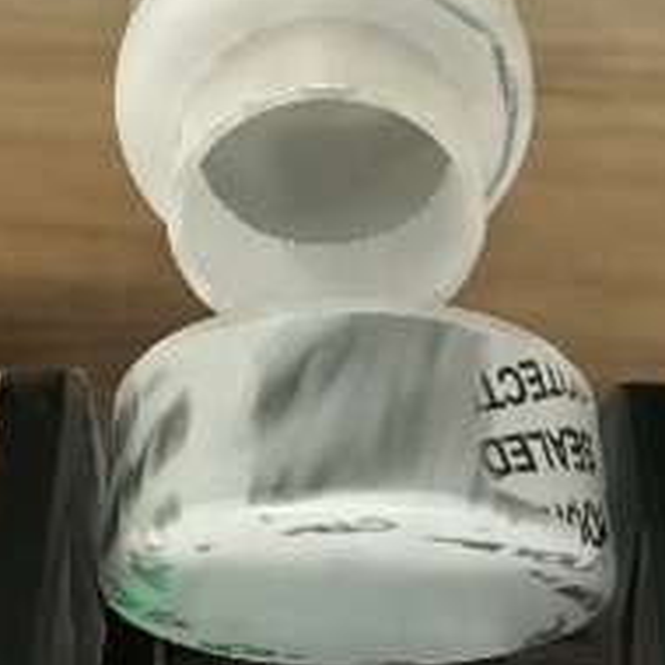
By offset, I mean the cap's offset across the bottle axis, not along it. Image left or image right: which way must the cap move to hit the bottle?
Image left
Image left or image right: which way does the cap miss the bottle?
Image right
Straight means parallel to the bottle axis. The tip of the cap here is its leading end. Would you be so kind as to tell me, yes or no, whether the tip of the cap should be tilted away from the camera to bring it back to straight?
Yes
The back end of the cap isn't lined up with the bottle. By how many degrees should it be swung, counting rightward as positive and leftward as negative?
+2°
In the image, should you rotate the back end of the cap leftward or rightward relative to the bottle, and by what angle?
Rightward, 2°
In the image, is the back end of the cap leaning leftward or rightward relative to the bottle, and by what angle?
Leftward, 2°
